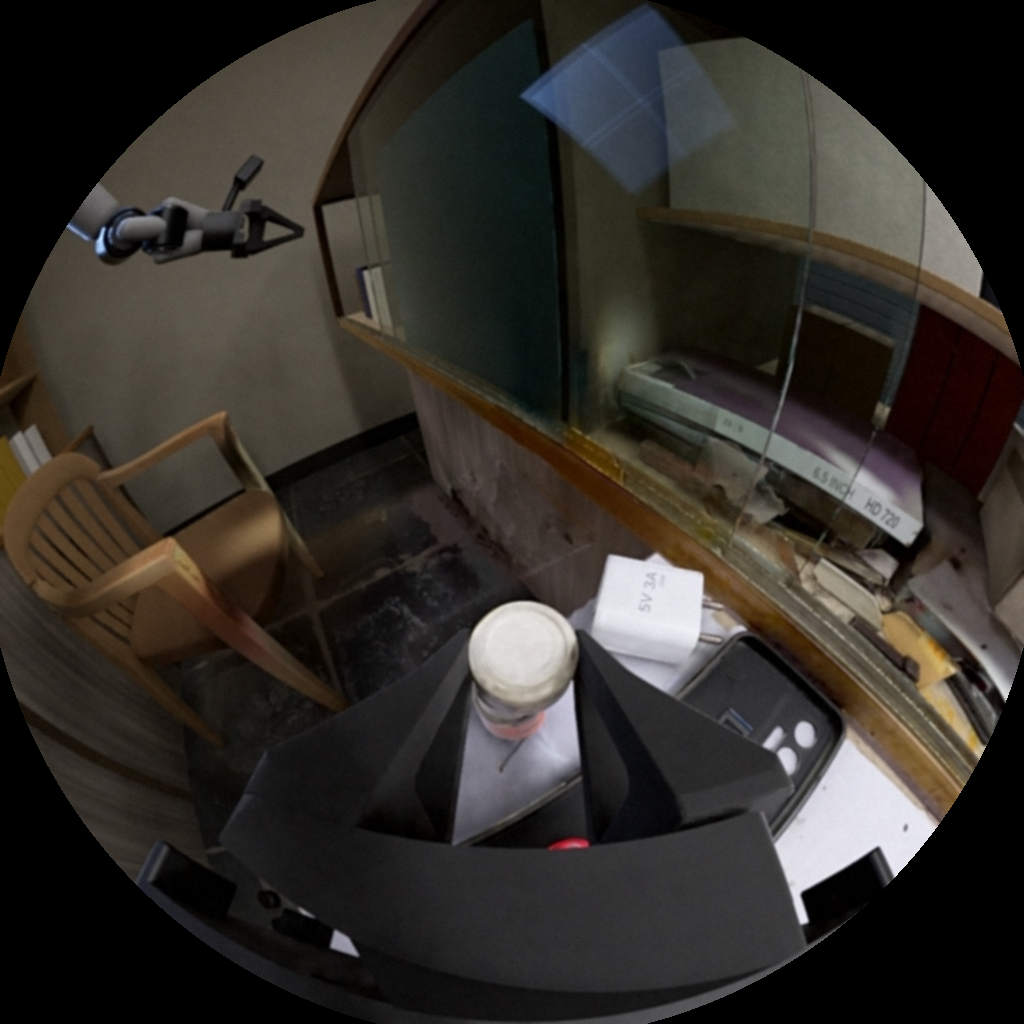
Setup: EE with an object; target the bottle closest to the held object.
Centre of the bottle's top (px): (506, 677)
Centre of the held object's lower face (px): (522, 665)
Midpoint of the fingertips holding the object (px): (523, 644)
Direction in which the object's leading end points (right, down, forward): [0.03, 0.73, 0.68]

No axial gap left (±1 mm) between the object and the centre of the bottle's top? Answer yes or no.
No
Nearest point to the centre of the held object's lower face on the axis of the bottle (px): (501, 658)
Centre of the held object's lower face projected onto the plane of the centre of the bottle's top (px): (525, 684)

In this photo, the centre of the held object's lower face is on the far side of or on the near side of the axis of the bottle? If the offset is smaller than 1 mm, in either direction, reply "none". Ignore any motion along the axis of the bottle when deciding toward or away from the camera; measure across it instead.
Near side

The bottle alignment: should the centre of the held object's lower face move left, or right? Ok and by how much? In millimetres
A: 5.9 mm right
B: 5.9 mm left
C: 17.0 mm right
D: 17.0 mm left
B
